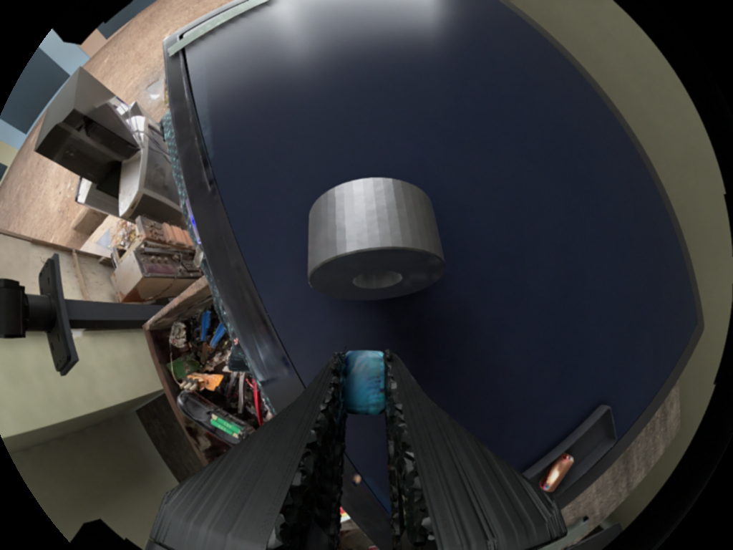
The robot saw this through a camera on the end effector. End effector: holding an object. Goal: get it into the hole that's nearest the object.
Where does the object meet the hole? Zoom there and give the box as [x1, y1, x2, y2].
[250, 240, 480, 470]
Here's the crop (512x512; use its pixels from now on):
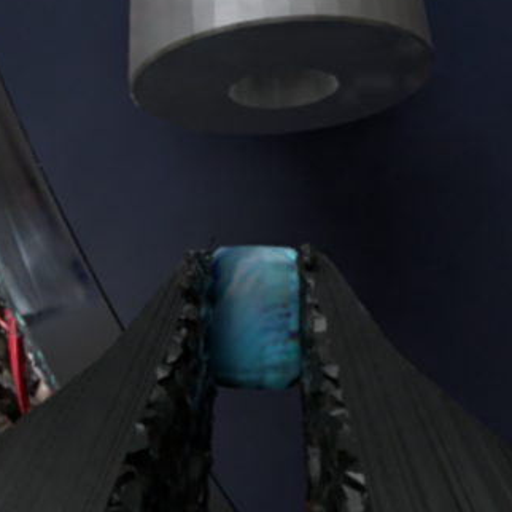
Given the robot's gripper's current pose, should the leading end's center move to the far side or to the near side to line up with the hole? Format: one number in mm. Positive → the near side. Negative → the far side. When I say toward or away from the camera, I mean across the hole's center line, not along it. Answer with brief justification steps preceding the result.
Leading end at (257, 250), hole at (283, 90)
Gap along the axis ≈ 30.0 mm
Pushed straight in, it lands at (243, 77)
Its miss has a component of 15.8 px to the near side
Scale that way ≈ 2.0 px/mm
Offset = 15.8 / 2.0 = 7.9 mm
So: -7.9
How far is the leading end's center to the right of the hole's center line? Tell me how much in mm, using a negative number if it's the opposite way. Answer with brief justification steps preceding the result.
Leading end at (257, 250), hole at (283, 90)
Gap along the axis ≈ 30.0 mm
Pushed straight in, it lands at (243, 77)
Its miss has a component of 38.7 px left
Scale that way ≈ 5.52 px/mm
Offset = 38.7 / 5.52 = 7.0 mm
So: -7.0
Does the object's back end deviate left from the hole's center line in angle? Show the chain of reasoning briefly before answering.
Leading end at (257, 250)
20 mm back along its center line: (255, 373)
If it were straight, that would be at (266, 372)
The difference has a component of 11.5 px left
At about 6.35 px/mm, that's 11.5 / 6.35 = 1.8 mm
Its back end leans asin(1.8 / 20) = 5° that way, so its leading end points right
So: yes
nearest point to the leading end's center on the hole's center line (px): (299, 251)
